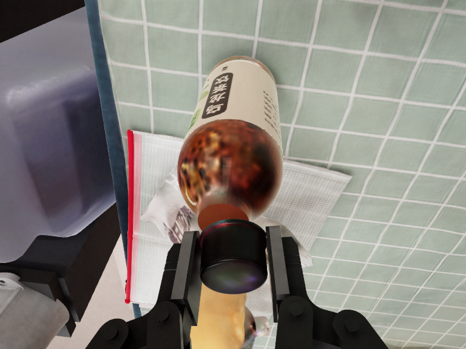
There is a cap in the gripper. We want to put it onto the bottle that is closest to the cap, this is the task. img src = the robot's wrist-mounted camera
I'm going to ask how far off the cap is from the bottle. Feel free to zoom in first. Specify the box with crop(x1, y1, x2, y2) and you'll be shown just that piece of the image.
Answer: crop(160, 180, 300, 320)
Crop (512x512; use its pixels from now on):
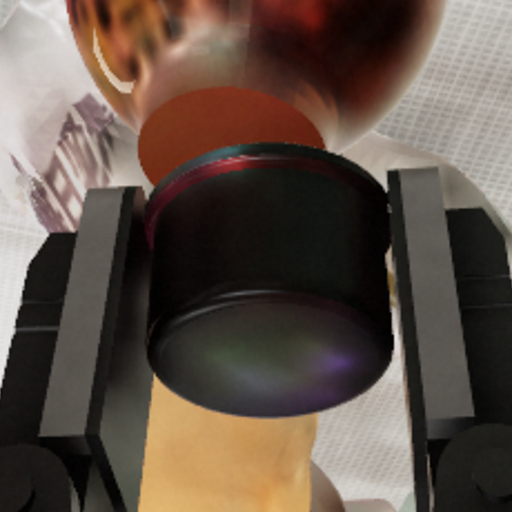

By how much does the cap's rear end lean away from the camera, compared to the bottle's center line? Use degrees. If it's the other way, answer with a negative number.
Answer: 4

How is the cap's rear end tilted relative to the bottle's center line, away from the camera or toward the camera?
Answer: Away

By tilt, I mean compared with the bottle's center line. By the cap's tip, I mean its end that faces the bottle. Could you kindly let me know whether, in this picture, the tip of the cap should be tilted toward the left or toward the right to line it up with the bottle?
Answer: The tip should be tilted toward the right.

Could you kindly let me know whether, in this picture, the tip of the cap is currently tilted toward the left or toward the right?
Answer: The tip is tilted toward the left.

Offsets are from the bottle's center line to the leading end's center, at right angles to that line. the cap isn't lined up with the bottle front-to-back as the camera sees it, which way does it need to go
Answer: forward, toward the camera

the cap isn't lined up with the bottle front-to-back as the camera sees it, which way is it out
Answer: back, away from the camera

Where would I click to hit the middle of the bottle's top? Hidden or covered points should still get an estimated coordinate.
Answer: (231, 157)

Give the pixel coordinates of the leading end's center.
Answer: (268, 221)

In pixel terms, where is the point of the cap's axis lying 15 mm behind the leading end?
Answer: (269, 319)

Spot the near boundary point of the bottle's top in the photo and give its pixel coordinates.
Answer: (238, 86)

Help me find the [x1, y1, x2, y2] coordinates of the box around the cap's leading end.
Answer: [142, 140, 393, 291]

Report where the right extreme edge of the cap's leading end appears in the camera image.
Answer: (392, 226)

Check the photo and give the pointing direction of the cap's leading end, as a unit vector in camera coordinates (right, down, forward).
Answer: [-0.01, -0.67, 0.74]

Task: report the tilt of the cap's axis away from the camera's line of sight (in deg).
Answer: 54°

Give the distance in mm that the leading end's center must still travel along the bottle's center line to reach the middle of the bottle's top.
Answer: 8 mm

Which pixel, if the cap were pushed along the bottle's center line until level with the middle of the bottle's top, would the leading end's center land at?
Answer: (272, 179)

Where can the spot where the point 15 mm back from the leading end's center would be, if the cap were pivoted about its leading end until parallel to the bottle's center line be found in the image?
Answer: (260, 313)
